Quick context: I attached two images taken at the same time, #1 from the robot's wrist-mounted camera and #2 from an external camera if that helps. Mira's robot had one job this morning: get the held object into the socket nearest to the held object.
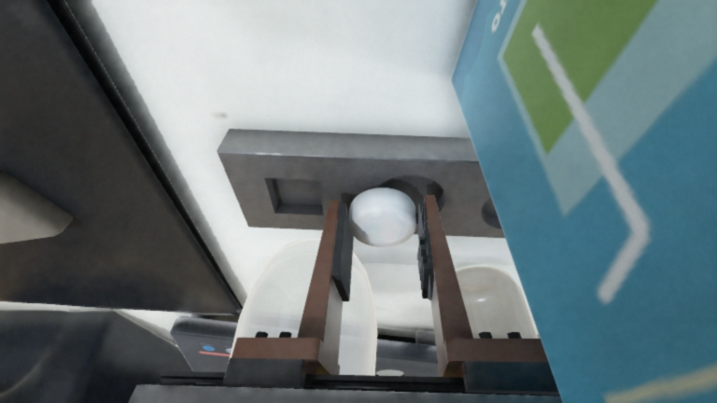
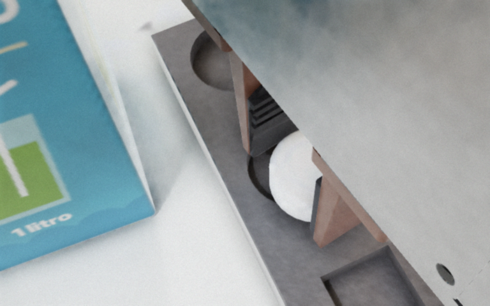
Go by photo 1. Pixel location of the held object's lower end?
(382, 209)
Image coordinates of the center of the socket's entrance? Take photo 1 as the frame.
(407, 202)
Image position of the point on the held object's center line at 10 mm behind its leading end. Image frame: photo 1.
(382, 226)
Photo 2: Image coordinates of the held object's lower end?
(314, 181)
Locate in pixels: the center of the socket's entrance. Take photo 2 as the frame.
(296, 160)
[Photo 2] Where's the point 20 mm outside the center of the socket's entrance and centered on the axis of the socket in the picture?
(297, 133)
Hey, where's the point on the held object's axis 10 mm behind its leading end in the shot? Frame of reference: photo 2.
(315, 168)
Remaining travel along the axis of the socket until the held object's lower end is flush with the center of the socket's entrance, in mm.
5 mm
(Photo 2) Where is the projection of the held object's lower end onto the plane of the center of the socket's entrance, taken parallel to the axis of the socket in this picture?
(314, 187)
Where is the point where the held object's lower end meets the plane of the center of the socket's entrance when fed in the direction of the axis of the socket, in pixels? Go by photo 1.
(382, 202)
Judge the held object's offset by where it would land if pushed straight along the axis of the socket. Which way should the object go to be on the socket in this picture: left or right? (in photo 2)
left
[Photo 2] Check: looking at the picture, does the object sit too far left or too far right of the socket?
Too far right
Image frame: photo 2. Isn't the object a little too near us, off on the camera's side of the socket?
Yes
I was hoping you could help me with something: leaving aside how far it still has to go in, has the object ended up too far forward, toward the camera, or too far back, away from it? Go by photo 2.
forward
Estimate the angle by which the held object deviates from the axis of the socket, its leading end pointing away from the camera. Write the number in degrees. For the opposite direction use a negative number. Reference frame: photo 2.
+0.3
